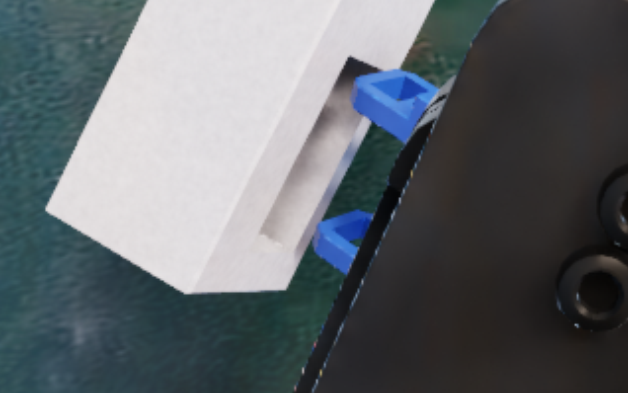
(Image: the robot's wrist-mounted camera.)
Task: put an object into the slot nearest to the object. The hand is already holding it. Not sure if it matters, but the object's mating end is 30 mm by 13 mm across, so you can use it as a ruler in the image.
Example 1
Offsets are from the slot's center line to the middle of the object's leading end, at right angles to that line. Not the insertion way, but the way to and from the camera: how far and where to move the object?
6.4 mm closer to the camera
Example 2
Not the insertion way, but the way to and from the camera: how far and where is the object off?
6.4 mm too far from the camera
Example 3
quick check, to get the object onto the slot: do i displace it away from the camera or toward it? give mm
toward the camera, 6.4 mm
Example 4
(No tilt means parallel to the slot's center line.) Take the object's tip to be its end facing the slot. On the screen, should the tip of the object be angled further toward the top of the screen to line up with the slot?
No
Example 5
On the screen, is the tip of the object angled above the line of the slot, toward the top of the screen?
Yes
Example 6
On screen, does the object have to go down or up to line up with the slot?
Down
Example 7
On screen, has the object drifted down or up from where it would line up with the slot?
Up
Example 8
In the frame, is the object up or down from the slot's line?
It's up from the line in the frame.
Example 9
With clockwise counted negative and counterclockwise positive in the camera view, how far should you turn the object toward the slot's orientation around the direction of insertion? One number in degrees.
-24°
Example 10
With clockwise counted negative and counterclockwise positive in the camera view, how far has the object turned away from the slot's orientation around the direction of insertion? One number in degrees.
+24°
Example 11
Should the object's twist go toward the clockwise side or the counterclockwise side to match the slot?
clockwise
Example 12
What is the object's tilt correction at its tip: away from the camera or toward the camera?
The tip needs 11° toward the camera.
